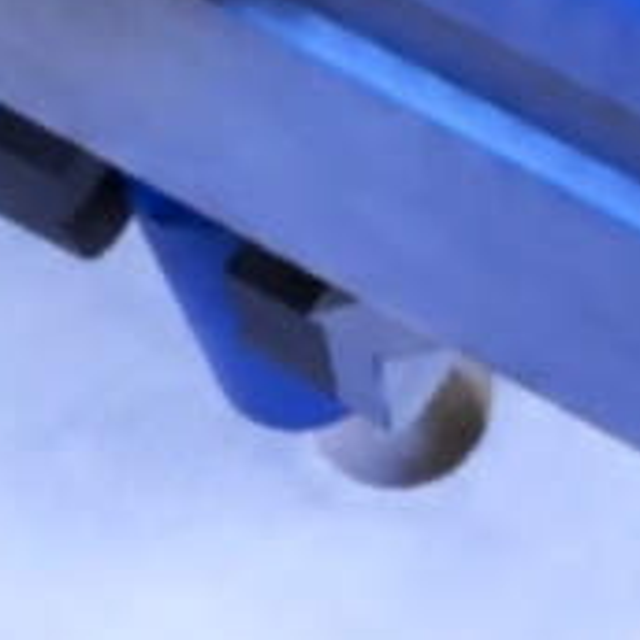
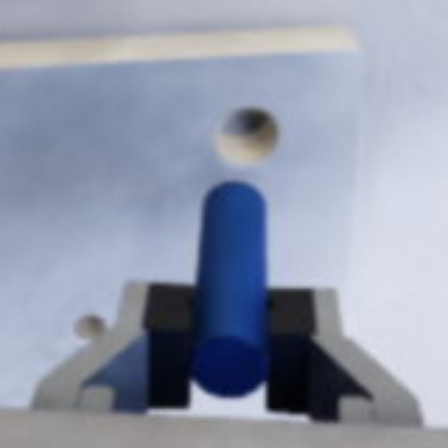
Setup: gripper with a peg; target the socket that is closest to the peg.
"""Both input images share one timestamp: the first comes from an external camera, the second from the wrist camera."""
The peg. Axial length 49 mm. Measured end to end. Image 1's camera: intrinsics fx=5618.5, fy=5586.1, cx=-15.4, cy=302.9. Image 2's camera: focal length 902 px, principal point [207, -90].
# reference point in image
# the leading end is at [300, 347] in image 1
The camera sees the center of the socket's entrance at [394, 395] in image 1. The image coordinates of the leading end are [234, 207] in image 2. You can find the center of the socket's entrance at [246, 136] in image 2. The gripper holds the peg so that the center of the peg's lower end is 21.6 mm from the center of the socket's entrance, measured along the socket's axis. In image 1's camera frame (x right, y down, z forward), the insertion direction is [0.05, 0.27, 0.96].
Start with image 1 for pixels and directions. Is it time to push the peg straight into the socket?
No. Tilt the peg's back end 9° to the right and 5° toward the bottom of the picture, pivoting on its leading end. Shift the peg 8.4 mm to the right and 1.3 mm toward the top of the picture. Then push it straight in.
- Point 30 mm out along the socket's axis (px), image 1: [399, 305]
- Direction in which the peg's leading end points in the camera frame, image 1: [0.20, 0.34, 0.92]
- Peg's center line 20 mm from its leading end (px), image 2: [232, 264]
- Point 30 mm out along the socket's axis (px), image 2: [266, 207]
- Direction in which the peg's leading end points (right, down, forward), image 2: [0.05, -0.33, 0.94]
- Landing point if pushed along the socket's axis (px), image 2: [222, 156]
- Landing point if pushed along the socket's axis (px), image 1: [300, 410]
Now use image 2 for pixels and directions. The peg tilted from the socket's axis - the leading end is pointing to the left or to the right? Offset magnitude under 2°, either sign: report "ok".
Right
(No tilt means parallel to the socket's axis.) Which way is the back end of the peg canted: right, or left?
It's canted left.
